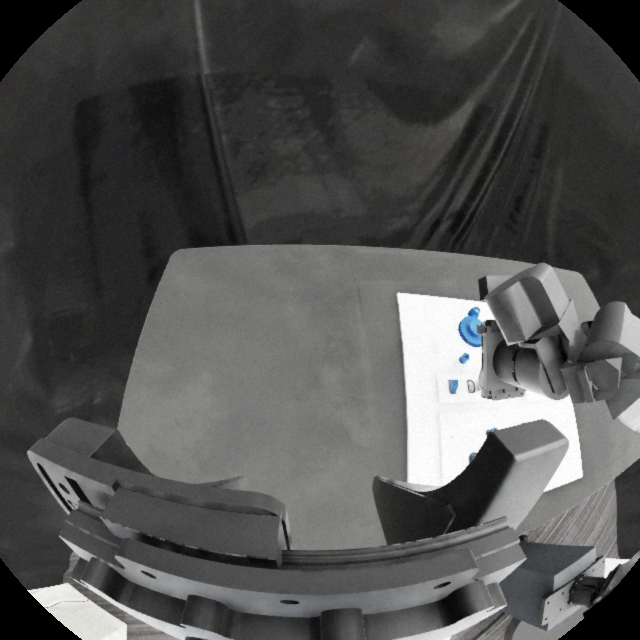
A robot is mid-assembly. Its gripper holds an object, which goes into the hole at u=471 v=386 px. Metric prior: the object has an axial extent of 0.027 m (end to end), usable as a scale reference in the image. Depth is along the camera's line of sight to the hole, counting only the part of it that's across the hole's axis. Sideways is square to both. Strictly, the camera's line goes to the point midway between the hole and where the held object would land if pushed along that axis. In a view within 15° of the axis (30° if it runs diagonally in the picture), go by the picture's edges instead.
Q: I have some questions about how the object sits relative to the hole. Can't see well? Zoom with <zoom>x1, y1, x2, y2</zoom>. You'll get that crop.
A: <zoom>420, 350, 520, 450</zoom>
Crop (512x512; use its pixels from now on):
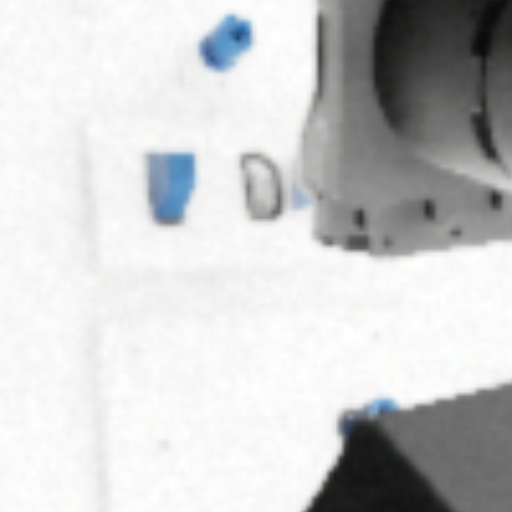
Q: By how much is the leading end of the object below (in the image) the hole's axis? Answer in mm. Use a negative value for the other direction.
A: 7.3
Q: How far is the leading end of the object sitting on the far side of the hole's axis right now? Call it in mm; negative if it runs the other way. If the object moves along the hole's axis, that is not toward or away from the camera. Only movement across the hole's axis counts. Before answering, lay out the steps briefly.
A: Leading end at x=303, y=185, hole at x=262, y=186
Gap along the axis ≈ 3.8 mm
Pushed straight in, it lands at x=297, y=189
Its miss has a component of 27.7 px away from the camera
Scale that way ≈ 2.45 px/mm
Offset = 27.7 / 2.45 = 11.3 mm
Answer: 11.3
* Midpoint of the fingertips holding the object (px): x=316, y=161
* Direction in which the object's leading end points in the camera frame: [0.18, 0.54, 0.82]
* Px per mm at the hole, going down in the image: 3.0
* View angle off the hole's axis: 37°
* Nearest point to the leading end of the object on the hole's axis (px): x=268, y=182
